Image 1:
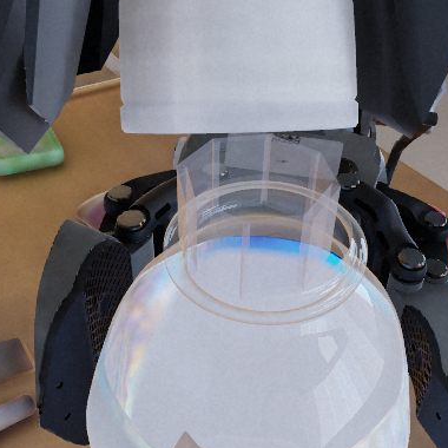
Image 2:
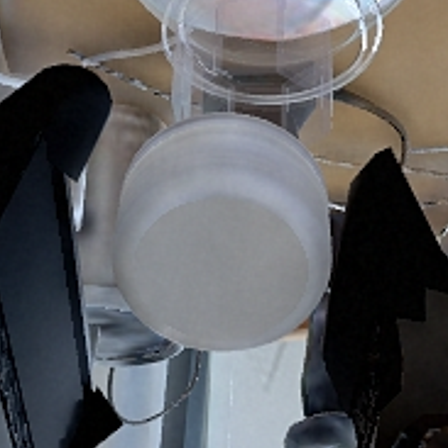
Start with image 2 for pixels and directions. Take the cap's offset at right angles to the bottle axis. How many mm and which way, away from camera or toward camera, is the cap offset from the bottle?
5.6 mm away from the camera.

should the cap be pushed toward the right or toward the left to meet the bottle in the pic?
toward the right

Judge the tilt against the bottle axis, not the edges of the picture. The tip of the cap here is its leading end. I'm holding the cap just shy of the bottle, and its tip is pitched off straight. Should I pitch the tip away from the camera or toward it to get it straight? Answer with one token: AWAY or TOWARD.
TOWARD

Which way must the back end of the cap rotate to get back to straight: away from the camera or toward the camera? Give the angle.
Away from the camera, 29°
